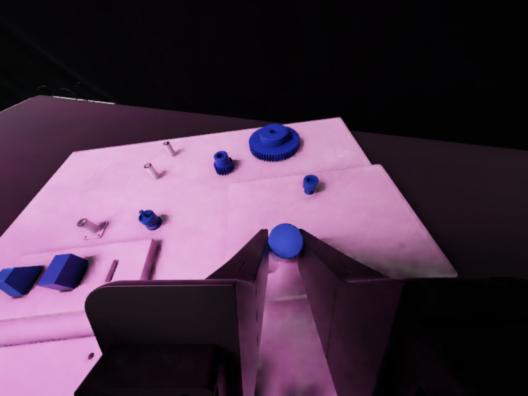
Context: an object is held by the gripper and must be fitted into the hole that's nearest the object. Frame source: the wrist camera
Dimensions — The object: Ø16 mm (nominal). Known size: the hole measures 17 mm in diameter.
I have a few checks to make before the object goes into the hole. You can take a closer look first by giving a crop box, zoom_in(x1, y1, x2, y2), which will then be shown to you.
zoom_in(190, 180, 320, 310)
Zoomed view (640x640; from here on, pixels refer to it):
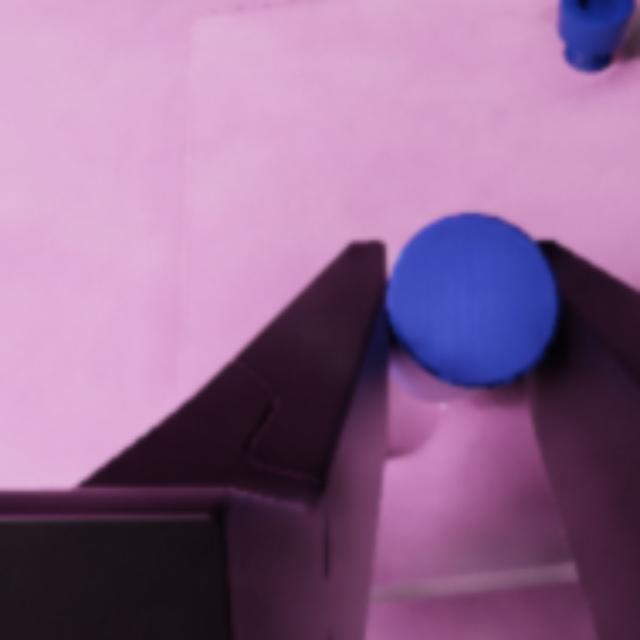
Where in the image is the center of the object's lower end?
[436, 344]
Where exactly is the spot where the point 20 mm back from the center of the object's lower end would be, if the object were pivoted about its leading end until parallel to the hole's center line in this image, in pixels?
[432, 283]
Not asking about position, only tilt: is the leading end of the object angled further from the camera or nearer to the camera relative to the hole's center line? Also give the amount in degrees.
17° further
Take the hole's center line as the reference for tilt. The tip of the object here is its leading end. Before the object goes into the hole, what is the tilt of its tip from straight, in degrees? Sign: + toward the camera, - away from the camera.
-17°
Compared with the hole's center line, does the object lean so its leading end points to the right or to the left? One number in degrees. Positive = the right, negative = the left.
-3
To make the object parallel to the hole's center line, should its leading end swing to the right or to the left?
Right
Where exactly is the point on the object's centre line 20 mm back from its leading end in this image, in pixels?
[447, 329]
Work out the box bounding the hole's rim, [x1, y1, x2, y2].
[327, 340, 444, 458]
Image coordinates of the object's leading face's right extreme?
[491, 336]
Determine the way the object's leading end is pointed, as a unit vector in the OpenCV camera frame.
[0.00, 0.35, 0.94]
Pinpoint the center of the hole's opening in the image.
[385, 397]
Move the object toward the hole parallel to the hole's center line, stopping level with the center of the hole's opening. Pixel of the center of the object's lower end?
[437, 360]
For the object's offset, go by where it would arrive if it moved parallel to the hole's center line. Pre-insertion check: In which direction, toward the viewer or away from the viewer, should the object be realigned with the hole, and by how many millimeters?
Toward the viewer, 4.4 mm
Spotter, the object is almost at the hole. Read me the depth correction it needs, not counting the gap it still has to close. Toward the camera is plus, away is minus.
+4.4 mm
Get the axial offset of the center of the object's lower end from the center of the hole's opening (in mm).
6.4
